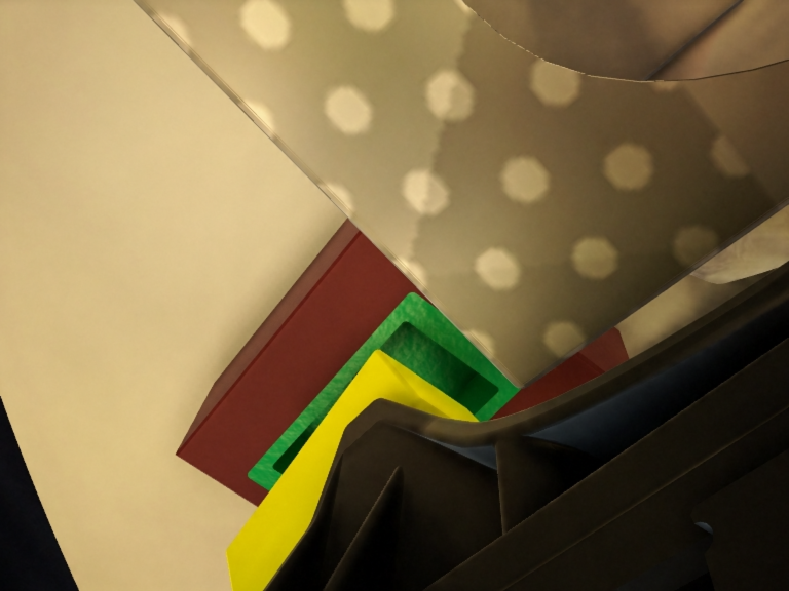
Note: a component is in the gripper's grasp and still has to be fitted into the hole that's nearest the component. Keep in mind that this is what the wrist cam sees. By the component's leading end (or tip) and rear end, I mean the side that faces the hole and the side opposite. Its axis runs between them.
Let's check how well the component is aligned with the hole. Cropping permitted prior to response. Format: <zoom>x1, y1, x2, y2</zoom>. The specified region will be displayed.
<zoom>210, 160, 640, 590</zoom>
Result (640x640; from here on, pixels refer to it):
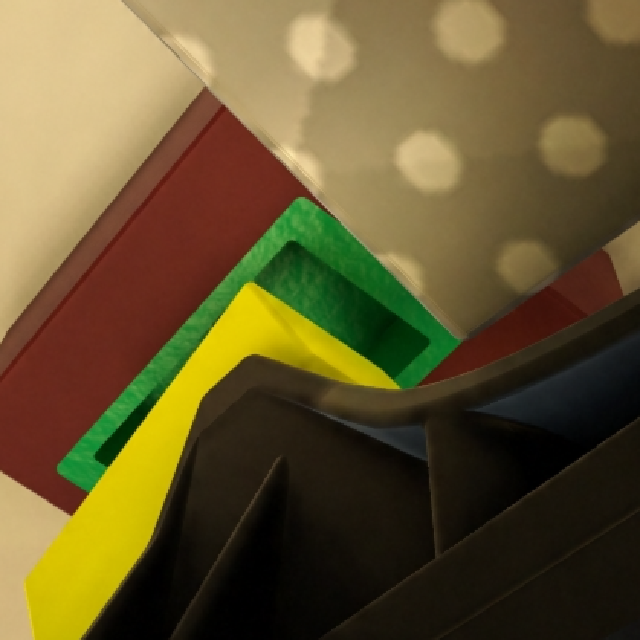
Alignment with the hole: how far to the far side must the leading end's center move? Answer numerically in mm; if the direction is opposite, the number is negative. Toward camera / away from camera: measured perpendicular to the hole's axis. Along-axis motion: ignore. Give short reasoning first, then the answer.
Leading end at (207, 473), hole at (255, 401)
Gap along the axis ≈ 24.4 mm
Pushed straight in, it lands at (226, 384)
Its miss has a component of 11.2 px to the near side
Scale that way ≈ 4.63 px/mm
Offset = 11.2 / 4.63 = 2.4 mm
Answer: 2.4
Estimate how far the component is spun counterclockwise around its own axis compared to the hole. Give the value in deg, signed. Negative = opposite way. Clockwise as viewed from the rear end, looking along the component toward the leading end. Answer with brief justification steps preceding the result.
Across its leading end, its midline runs from (97, 620) to (318, 325)
Matched to the hole, that would run from (102, 622) to (313, 322)
So it's rolled about 2° clockwise
Answer: -2
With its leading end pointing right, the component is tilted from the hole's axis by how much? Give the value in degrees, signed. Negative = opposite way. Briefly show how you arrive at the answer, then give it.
Leading end at (207, 473)
10 mm back along its center line: (222, 504)
If it were straight, that would be at (198, 516)
The difference has a component of 22.2 px right
At about 6.64 px/mm, that's 22.2 / 6.64 = 3.3 mm
Its rear end leans asin(3.3 / 10) = 19° that way, so its leading end points left
Answer: -19
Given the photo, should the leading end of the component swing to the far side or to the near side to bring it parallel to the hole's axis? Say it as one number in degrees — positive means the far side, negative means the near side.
-15
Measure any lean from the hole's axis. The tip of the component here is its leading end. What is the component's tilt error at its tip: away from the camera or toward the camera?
The tip is off by 15° away from the camera.
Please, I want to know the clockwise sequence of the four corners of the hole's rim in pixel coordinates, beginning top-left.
(290, 237), (433, 341), (223, 543), (91, 457)
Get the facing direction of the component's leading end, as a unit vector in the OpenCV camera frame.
[-0.29, -0.26, 0.92]
